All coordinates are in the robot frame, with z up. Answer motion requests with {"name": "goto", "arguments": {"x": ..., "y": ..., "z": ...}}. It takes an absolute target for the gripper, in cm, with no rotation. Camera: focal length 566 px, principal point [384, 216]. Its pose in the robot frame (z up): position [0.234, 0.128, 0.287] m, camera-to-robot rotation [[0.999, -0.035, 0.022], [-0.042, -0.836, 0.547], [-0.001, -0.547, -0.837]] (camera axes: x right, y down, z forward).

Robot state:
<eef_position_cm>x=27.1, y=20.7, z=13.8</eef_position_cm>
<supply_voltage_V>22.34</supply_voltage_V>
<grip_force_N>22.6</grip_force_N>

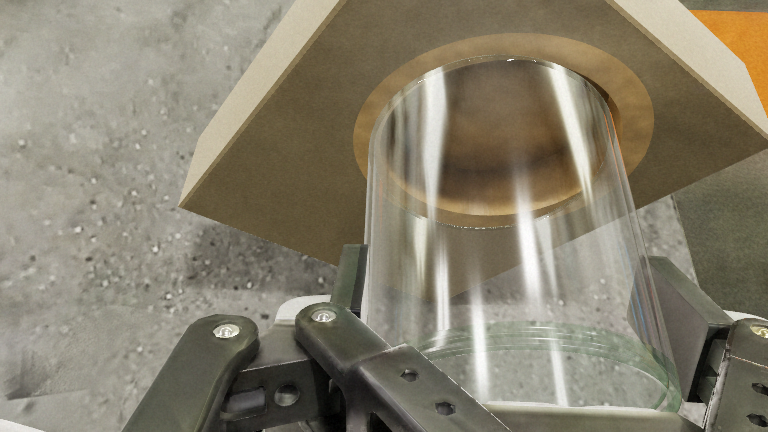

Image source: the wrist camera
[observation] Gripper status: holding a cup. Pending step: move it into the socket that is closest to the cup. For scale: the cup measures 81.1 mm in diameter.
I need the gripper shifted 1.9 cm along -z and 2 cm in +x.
{"name": "goto", "arguments": {"x": 29.1, "y": 20.7, "z": 11.9}}
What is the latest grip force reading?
22.6 N
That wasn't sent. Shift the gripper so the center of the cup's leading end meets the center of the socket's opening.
{"name": "goto", "arguments": {"x": 27.6, "y": 21.2, "z": 13.3}}
